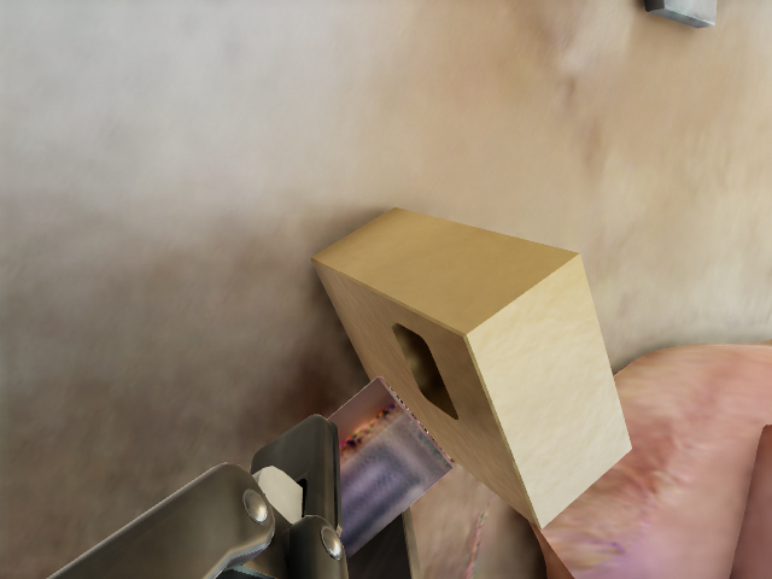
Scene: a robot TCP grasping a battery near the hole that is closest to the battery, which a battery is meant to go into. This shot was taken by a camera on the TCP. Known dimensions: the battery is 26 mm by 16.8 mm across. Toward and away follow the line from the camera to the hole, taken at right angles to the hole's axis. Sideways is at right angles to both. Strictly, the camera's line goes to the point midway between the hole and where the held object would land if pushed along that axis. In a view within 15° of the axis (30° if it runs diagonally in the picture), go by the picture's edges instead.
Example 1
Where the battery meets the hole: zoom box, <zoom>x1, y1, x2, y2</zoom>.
<zoom>280, 250, 580, 550</zoom>
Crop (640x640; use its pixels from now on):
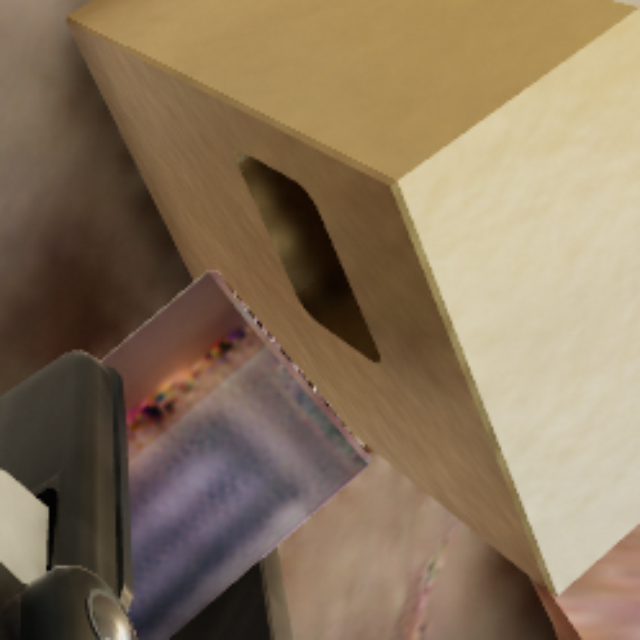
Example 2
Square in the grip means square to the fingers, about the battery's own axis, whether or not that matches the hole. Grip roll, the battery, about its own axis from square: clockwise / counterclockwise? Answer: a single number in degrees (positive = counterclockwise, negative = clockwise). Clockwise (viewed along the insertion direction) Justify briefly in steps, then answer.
Across its leading end, its midline runs from [230, 289] to [350, 431]
Square in the fingers, that would run from [228, 286] to [353, 435]
So it's rolled about 4° clockwise
Final answer: -4
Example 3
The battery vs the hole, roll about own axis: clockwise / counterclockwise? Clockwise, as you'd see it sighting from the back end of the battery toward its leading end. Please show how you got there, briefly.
Across its leading end, its midline runs from [230, 289] to [350, 431]
Matched to the hole, that would run from [232, 292] to [348, 428]
So it's rolled about 3° counterclockwise
Final answer: counterclockwise
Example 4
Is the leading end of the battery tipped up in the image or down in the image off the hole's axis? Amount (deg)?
up, 4 degrees
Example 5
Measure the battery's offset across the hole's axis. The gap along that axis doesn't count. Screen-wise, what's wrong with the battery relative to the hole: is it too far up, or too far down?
It's too far down on the screen.
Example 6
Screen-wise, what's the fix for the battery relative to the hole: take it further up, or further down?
Take it further up on the screen.
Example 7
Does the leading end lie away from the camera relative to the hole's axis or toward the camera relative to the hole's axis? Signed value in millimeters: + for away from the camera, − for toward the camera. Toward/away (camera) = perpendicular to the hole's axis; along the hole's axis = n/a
-0.9
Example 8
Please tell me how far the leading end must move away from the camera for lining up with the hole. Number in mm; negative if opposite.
0.9
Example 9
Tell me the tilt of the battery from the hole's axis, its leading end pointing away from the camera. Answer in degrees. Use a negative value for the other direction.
-15
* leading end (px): [292, 363]
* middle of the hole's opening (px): [306, 256]
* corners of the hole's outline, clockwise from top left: [228, 143], [309, 188], [387, 371], [304, 313]
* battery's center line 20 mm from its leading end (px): [158, 478]
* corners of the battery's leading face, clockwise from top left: [206, 258], [322, 395], [381, 470], [257, 324]
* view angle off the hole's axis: 73 degrees
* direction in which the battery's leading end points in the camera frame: [0.77, -0.64, 0.08]
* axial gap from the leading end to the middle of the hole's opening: 9.1 mm
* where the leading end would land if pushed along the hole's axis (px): [353, 317]
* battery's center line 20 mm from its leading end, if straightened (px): [150, 469]
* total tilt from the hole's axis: 15 degrees
